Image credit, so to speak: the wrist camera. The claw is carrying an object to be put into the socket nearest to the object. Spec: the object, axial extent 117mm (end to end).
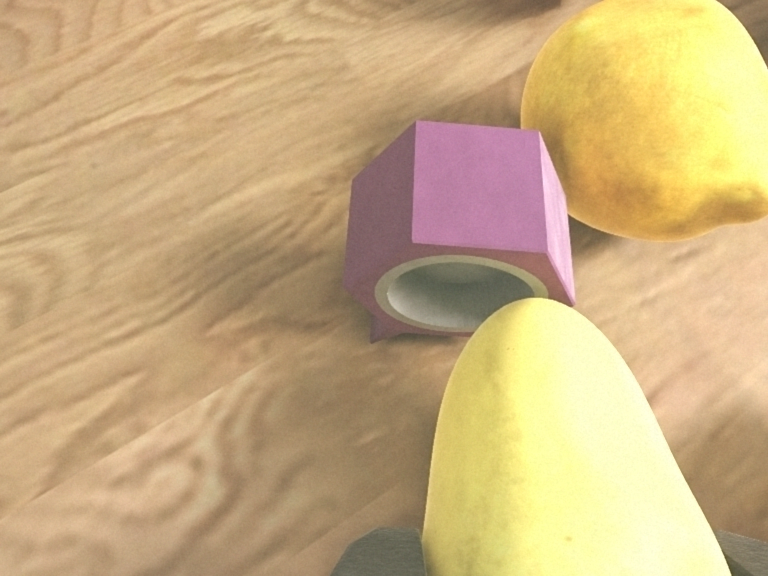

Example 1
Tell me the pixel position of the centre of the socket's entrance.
(459, 297)

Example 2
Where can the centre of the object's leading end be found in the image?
(532, 302)

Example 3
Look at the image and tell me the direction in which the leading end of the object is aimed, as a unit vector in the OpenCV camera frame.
[0.03, -0.91, 0.41]

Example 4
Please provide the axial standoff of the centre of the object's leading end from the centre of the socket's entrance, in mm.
3

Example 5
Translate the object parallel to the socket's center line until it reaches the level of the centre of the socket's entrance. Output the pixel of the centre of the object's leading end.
(531, 292)

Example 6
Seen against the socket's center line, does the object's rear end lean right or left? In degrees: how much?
1.0° right

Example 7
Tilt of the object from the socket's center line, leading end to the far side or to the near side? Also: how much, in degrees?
2.6° to the near side

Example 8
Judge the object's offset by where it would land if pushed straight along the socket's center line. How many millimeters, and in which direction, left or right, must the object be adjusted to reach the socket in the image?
17 mm, left

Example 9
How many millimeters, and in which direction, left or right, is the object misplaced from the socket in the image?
17 mm, right

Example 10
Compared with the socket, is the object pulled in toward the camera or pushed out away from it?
Pulled in

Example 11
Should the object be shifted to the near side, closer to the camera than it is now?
No

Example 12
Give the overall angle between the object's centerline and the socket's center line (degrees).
2.8
